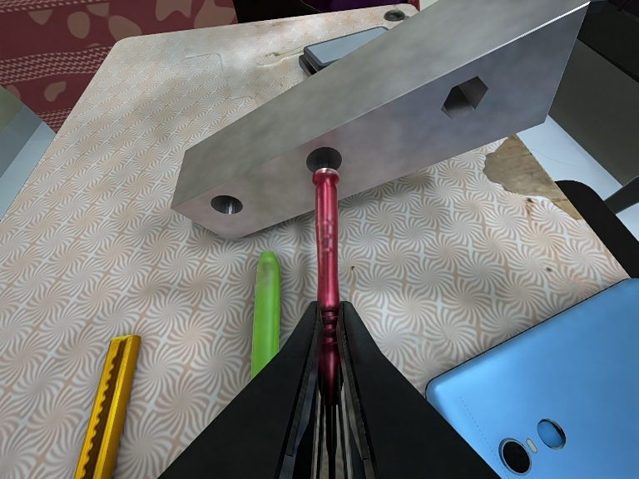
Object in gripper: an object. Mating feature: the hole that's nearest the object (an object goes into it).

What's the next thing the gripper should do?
Swing the object's rear end 5.7 degrees right and 5.7 degrees to the near side, pivoting on its leading end. Shift the object 2.0 mm to the near side. Then push it straight in.
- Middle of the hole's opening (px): (324, 161)
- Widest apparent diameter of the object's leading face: 27 px
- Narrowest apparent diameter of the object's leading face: 17 px
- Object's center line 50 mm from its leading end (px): (327, 273)
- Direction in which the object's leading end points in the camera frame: [-0.01, -0.92, 0.40]
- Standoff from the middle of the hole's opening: 7.3 mm
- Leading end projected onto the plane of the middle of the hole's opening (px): (324, 164)
